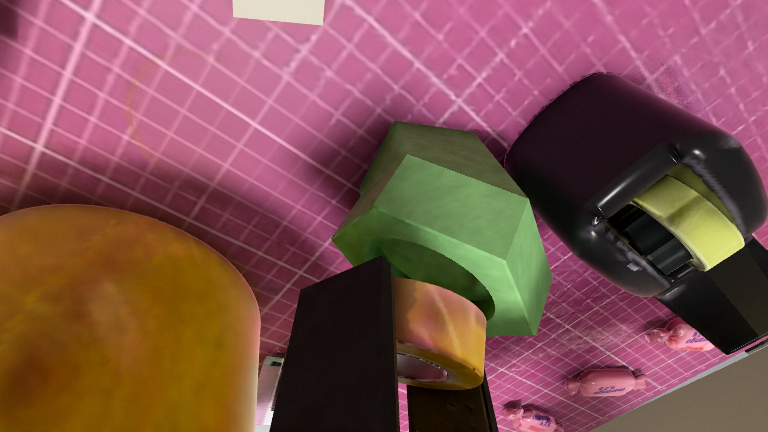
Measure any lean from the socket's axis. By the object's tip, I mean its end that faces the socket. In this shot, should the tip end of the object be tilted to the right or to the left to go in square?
It should be tilted to the right.
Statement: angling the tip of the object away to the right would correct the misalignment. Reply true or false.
true
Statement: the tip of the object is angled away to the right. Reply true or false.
false
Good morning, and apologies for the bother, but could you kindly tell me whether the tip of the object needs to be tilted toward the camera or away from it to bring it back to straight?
Toward
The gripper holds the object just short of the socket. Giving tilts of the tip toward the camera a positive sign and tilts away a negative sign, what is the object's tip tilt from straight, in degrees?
-2°
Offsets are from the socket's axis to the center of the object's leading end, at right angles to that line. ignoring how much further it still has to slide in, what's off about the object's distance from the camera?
it's too close
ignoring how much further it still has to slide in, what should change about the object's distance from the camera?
make it farther
